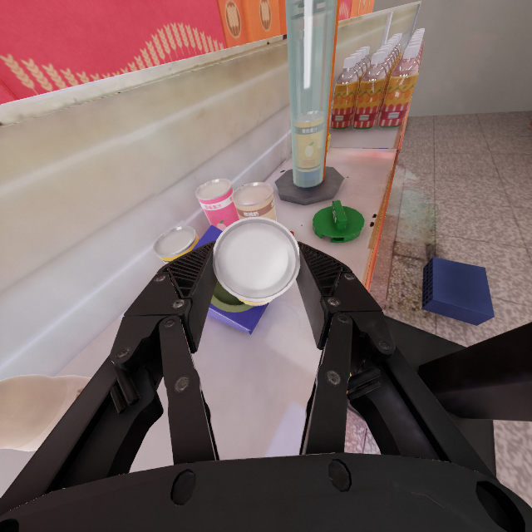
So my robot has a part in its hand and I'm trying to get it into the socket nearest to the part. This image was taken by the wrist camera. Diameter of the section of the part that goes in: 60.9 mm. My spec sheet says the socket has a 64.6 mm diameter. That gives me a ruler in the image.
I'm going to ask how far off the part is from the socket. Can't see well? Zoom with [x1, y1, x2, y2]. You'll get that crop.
[160, 190, 340, 370]
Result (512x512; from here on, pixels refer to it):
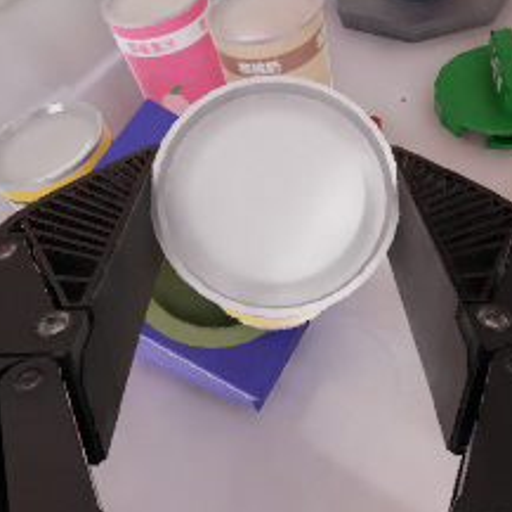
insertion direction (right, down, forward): [-0.22, 0.30, 0.93]
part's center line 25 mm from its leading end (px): [275, 243]

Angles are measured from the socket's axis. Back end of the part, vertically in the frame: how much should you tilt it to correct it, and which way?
3.2°, up

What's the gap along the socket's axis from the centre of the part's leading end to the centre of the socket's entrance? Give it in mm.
Hard to tell when looking along the axis: probably 1 to 24 mm. A side view would help.
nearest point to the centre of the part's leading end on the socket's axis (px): [217, 246]
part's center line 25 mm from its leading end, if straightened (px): [286, 240]
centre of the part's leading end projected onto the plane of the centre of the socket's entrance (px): [272, 258]
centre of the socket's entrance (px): [216, 249]
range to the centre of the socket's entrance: 22.0 cm
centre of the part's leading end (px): [275, 255]

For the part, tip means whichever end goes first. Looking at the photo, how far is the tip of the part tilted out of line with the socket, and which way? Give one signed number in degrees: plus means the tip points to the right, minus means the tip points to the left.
9.3°

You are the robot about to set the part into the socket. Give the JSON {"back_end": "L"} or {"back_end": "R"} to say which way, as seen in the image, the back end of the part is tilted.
{"back_end": "L"}

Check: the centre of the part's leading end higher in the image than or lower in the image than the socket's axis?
lower
